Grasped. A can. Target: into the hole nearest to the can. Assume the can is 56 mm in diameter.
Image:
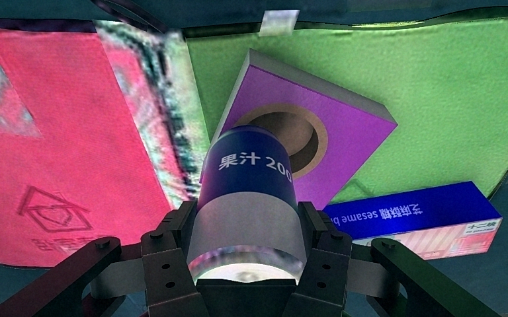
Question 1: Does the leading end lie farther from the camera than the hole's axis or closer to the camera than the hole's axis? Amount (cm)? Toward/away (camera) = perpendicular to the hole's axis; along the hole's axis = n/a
farther, 0.08 cm

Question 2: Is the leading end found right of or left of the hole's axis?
left

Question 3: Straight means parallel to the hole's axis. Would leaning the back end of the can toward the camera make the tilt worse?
Yes

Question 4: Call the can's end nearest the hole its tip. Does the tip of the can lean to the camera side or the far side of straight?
It leans to the far side, by 2.2°.

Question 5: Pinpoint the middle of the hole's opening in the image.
(277, 147)

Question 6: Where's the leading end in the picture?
(248, 154)

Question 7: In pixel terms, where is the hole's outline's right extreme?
(318, 145)

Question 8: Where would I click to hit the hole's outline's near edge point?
(277, 111)

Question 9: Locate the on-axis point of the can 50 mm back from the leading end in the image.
(247, 207)

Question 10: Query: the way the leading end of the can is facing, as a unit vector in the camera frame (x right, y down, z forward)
[-0.01, -0.61, 0.79]

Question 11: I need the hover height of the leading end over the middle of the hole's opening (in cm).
0.58 cm

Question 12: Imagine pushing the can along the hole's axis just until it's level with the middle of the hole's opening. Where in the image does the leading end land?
(248, 149)
